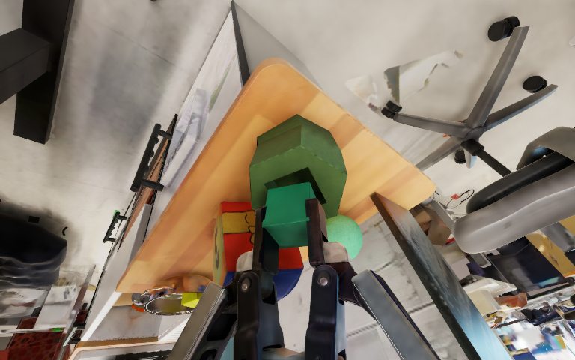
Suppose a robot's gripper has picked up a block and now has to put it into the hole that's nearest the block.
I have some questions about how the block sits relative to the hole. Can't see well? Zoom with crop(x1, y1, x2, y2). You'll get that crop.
crop(210, 130, 340, 260)
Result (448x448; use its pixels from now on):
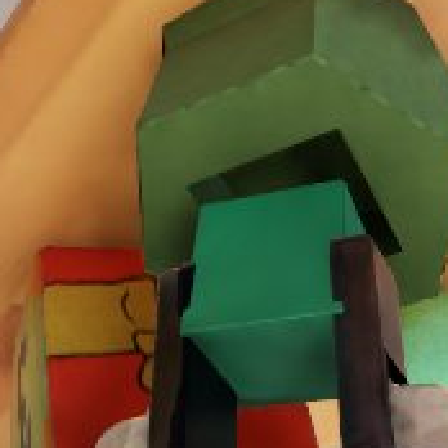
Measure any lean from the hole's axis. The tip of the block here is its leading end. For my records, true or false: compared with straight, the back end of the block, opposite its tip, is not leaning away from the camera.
False
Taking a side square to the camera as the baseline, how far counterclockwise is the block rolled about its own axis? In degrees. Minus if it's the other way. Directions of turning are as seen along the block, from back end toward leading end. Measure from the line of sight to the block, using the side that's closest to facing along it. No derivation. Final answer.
20
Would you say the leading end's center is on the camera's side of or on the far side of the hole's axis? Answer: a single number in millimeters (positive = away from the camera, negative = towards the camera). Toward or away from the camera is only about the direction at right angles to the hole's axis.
-1
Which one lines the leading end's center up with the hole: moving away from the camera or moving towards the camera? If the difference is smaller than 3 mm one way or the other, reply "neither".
neither
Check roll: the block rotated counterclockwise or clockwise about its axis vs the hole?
clockwise
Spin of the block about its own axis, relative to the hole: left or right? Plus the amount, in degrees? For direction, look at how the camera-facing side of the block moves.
right, 8°
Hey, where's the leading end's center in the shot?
(293, 237)
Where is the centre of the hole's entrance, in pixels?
(296, 219)
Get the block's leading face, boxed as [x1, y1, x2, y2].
[200, 177, 380, 286]
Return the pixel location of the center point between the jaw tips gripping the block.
(277, 267)
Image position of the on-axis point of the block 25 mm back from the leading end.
(287, 345)
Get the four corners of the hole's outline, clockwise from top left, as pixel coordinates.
(185, 186), (338, 127), (403, 251), (261, 296)
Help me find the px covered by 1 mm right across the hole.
4.7
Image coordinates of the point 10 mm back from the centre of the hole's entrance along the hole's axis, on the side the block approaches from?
(294, 250)
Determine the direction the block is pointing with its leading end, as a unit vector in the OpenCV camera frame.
[0.07, -0.73, 0.68]
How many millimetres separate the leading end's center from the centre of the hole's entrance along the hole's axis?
6 mm
